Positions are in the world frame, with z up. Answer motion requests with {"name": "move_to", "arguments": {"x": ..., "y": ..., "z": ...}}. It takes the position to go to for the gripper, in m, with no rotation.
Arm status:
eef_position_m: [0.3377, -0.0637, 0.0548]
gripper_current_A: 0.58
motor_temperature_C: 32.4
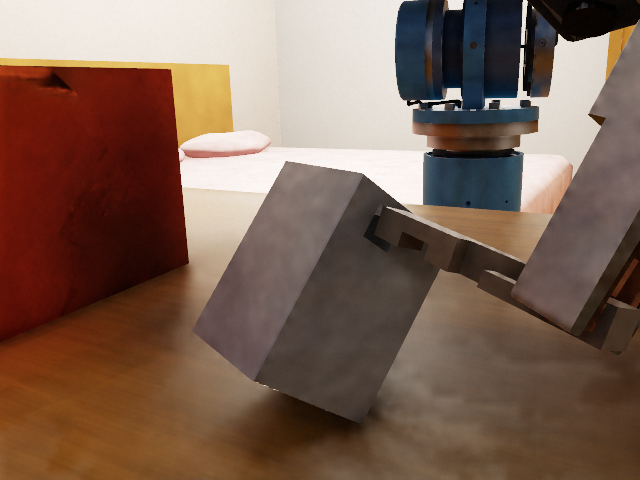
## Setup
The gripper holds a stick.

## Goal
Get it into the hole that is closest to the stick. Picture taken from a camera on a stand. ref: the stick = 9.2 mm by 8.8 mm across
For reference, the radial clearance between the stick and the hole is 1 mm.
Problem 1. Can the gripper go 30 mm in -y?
{"name": "move_to", "arguments": {"x": 0.3377, "y": -0.0937, "z": 0.0548}}
